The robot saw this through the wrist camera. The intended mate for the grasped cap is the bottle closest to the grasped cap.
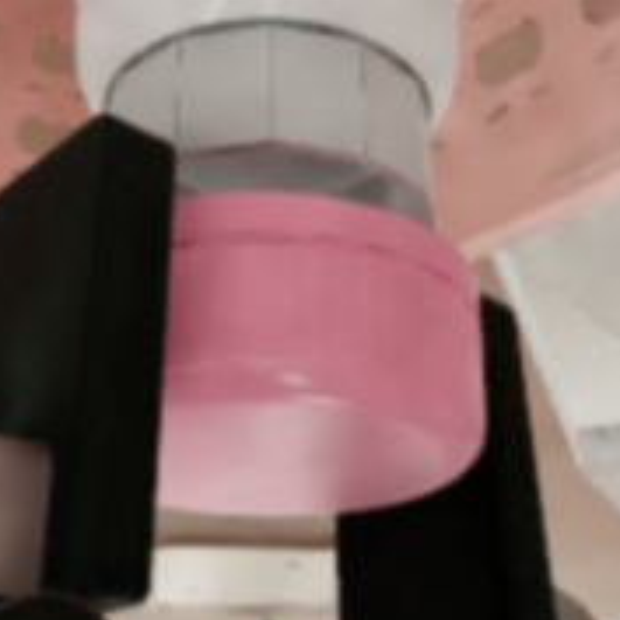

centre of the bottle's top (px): (268, 235)
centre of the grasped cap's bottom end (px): (266, 297)
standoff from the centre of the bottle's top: 0.0087 m
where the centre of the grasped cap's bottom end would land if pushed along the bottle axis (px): (267, 218)
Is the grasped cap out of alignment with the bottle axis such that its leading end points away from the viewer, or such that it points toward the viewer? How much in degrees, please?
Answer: toward, 1°
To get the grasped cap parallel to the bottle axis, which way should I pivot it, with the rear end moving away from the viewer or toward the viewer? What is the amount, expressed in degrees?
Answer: toward, 1°
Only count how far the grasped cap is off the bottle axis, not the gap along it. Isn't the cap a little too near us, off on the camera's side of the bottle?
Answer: Yes
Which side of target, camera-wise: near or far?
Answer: Near.
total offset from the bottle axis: 0.0035 m
